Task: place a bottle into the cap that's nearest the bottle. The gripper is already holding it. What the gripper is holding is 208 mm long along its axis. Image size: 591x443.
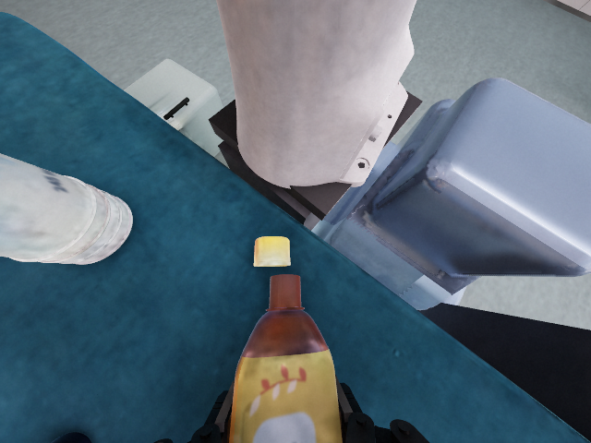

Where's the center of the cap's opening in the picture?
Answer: (272,265)
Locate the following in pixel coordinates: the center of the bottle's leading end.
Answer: (285,277)
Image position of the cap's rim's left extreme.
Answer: (256,266)
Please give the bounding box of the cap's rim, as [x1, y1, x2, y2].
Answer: [256, 265, 287, 266]
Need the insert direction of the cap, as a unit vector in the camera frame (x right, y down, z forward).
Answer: [-0.03, -0.96, 0.27]
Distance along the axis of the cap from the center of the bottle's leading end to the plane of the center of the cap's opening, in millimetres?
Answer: 9.4 mm
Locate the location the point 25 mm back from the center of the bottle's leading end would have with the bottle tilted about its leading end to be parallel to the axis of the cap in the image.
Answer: (285,309)
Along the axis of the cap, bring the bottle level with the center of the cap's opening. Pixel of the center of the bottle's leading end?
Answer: (285,265)
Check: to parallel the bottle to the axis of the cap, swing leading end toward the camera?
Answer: yes
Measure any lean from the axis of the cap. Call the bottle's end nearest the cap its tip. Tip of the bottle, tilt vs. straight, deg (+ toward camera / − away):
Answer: -11°
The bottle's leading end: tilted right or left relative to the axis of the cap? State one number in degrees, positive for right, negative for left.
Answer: 0
